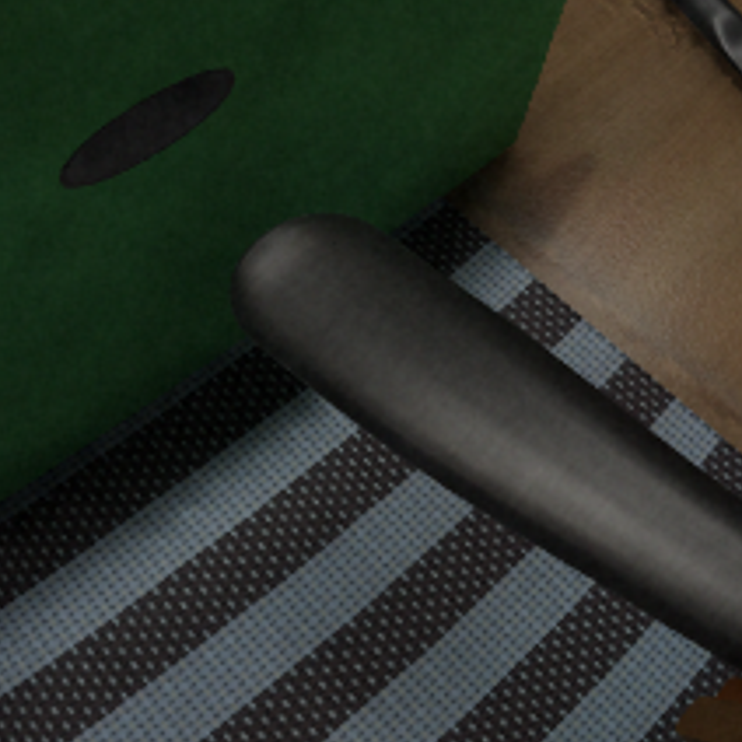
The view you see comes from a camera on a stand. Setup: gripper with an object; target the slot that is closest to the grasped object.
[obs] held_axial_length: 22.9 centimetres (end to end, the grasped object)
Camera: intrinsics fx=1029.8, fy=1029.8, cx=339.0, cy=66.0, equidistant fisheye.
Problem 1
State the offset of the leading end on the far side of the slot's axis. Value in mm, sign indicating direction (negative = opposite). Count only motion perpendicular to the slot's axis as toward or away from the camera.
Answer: 5.8

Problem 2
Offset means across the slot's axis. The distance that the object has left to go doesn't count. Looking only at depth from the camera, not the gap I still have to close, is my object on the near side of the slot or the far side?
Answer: It's on the far side.

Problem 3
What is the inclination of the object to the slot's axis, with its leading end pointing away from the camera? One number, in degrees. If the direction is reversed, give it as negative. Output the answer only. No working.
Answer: 5

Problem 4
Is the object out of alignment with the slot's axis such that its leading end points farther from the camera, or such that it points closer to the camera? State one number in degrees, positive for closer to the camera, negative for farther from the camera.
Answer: -5

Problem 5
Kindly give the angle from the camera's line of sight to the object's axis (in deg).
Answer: 61 degrees

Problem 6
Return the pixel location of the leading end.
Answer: (261, 239)

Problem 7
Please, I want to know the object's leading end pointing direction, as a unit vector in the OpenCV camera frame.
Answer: [-0.72, -0.46, 0.52]

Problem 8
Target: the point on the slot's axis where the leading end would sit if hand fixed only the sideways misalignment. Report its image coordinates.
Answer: (244, 224)

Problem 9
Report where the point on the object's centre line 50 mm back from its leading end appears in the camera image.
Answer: (638, 519)

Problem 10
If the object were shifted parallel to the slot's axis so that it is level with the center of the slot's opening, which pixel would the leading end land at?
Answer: (170, 145)

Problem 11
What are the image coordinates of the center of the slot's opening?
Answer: (150, 127)
